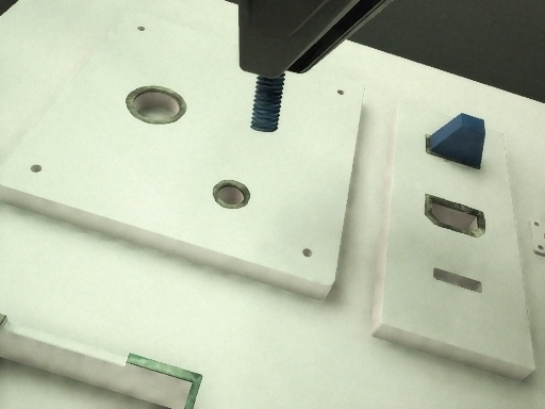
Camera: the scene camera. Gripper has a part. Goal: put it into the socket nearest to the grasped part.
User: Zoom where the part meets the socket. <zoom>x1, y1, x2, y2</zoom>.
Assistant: <zoom>190, 30, 390, 230</zoom>
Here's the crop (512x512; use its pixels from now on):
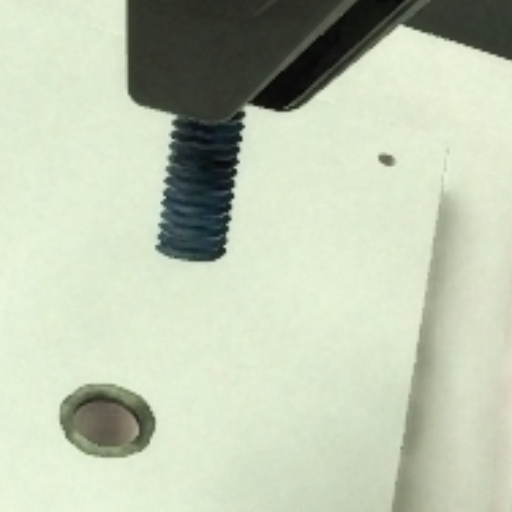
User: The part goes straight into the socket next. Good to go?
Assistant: Not yet. Tilt the part's back end 7.2° right and 23.8° toward the camera, pivoting on its lower end. Move the part 0.0046 m left and 0.0007 m away from the camera. Then slide it straight in.
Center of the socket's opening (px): (106, 421)
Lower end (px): (190, 251)
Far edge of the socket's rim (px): (113, 397)
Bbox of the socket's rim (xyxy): [73, 396, 140, 447]
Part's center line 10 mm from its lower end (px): (202, 165)
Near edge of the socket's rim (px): (99, 446)
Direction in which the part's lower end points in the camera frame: [-0.14, 0.90, 0.41]
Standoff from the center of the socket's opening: 0.0323 m
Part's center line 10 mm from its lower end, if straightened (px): (209, 183)
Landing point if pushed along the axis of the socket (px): (139, 434)
